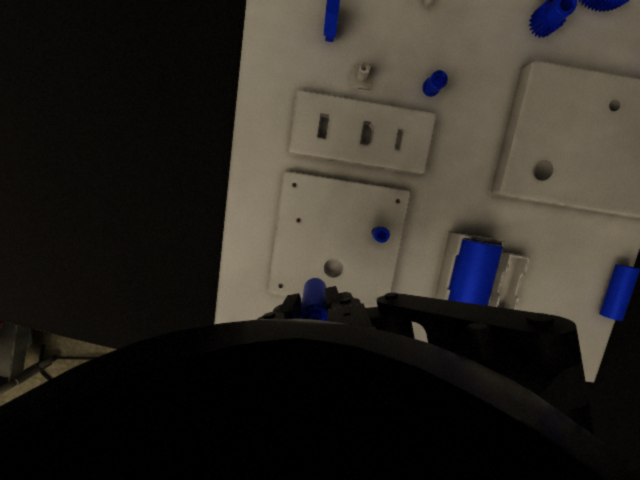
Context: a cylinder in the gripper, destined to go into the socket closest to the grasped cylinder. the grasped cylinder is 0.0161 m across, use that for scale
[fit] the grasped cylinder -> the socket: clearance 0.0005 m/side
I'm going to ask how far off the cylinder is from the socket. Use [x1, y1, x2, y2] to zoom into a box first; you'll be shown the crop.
[270, 240, 370, 340]
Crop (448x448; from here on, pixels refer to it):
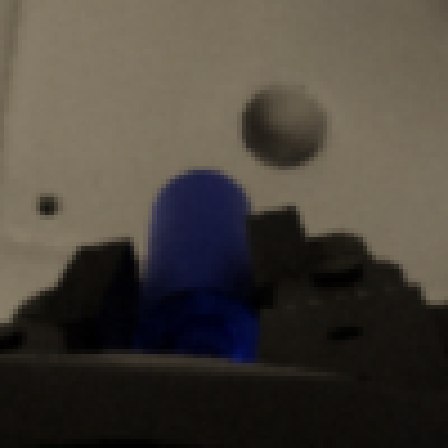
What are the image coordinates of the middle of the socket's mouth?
[284, 126]
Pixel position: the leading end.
[202, 218]
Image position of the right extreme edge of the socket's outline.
[327, 121]
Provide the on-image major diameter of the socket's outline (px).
86
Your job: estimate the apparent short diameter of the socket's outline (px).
83
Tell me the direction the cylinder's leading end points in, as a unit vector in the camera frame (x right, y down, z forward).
[-0.02, -0.14, 0.99]
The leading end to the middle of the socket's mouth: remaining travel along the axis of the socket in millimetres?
Can't tell exactly at this size: about 34 to 58 mm. A closer look would help.
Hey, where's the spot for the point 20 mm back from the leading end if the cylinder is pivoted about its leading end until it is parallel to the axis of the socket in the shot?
[201, 265]
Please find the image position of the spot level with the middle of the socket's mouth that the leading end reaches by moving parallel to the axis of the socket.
[203, 136]
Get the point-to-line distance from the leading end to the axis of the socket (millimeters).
16.5
